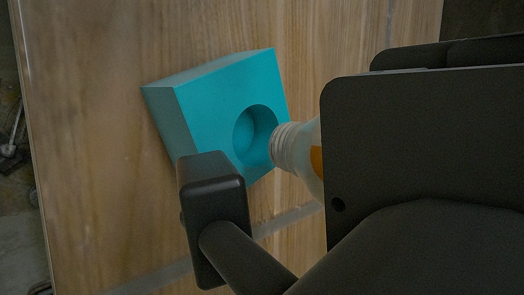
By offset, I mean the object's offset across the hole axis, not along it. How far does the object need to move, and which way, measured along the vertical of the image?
3.2 mm toward the top
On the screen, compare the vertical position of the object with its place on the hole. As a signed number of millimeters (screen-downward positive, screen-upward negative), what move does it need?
-3.2 mm
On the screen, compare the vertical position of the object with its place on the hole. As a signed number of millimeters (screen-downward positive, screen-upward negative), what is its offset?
+3.2 mm
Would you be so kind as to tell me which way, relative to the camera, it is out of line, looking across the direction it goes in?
Toward the camera
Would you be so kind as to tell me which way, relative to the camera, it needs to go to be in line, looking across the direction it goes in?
Away from the camera
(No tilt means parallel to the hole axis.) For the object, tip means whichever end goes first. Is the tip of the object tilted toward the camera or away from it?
away
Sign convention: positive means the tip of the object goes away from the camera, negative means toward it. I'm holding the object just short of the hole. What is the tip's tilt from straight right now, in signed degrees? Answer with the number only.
2
